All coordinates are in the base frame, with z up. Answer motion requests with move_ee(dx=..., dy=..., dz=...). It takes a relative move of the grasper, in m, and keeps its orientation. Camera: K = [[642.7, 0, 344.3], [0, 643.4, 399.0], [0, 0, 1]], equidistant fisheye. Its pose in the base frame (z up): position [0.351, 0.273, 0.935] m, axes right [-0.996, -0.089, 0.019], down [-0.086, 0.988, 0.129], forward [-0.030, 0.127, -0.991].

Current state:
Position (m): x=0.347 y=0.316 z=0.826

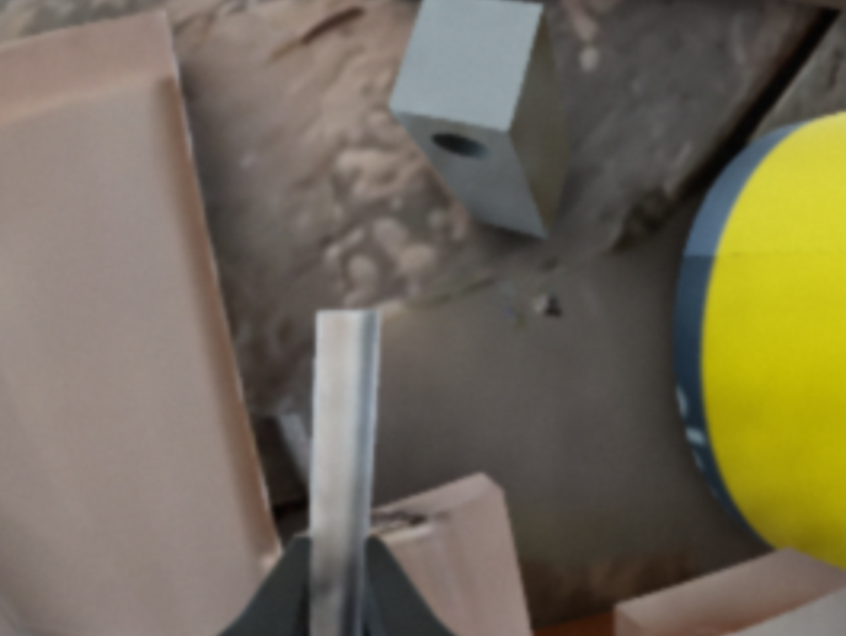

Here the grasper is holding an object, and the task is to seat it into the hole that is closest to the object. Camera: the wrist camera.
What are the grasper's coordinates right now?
x=0.347 y=0.316 z=0.826
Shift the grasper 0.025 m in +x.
move_ee(dx=0.025, dy=0.000, dz=0.000)
